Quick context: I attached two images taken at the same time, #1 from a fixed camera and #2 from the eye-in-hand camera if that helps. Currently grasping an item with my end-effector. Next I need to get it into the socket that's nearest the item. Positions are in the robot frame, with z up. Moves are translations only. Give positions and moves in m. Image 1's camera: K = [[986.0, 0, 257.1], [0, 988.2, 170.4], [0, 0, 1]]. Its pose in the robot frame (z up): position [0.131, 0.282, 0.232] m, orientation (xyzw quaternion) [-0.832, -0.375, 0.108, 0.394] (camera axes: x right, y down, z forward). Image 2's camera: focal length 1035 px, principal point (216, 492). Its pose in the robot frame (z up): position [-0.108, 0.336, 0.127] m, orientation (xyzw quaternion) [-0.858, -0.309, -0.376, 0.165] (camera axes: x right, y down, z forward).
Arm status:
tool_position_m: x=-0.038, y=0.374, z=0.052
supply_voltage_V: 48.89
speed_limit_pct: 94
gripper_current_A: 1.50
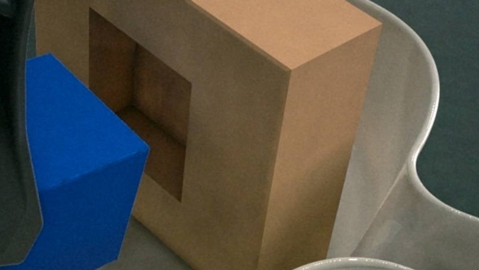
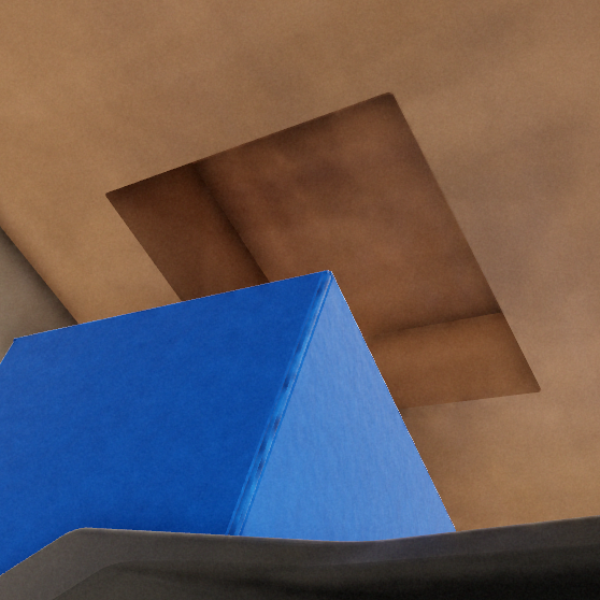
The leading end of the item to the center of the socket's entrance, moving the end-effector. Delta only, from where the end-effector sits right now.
x=-0.004, y=0.022, z=0.005
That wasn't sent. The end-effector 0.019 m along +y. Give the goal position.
x=-0.038, y=0.393, z=0.052
